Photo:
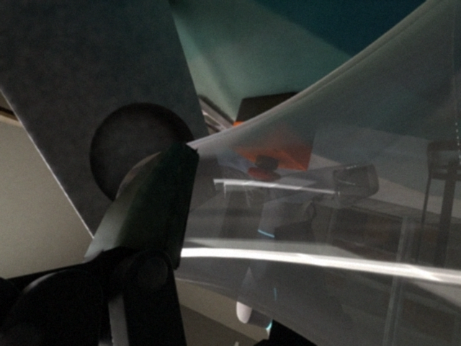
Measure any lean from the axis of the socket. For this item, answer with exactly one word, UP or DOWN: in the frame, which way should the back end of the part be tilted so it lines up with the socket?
DOWN
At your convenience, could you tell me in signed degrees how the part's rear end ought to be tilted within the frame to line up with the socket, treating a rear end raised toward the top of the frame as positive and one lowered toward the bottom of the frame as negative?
-13°
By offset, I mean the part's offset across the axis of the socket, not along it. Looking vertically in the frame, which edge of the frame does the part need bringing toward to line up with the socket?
The top edge
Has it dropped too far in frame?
Yes
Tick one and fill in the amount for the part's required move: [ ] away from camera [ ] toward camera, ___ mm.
Toward camera, 13.2 mm
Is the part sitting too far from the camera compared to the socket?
Yes
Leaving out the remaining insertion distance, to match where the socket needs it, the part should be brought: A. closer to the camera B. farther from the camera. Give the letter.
A
